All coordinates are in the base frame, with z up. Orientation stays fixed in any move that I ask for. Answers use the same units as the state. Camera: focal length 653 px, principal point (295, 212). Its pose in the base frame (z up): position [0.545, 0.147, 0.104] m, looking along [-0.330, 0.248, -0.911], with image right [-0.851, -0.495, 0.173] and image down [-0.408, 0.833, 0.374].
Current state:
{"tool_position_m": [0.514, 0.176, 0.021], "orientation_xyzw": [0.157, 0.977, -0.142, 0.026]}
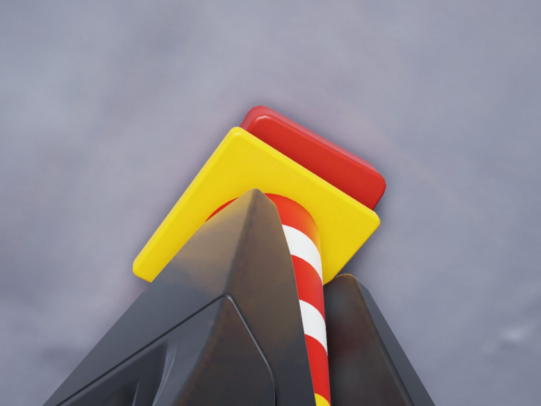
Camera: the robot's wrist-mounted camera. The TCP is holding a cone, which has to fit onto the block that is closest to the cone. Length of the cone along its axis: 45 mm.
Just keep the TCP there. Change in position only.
[0.000, 0.000, 0.000]

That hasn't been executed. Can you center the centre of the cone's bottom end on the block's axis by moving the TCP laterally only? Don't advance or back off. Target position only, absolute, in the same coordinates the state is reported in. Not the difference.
[0.510, 0.180, 0.021]

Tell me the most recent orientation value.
[0.157, 0.977, -0.142, 0.026]
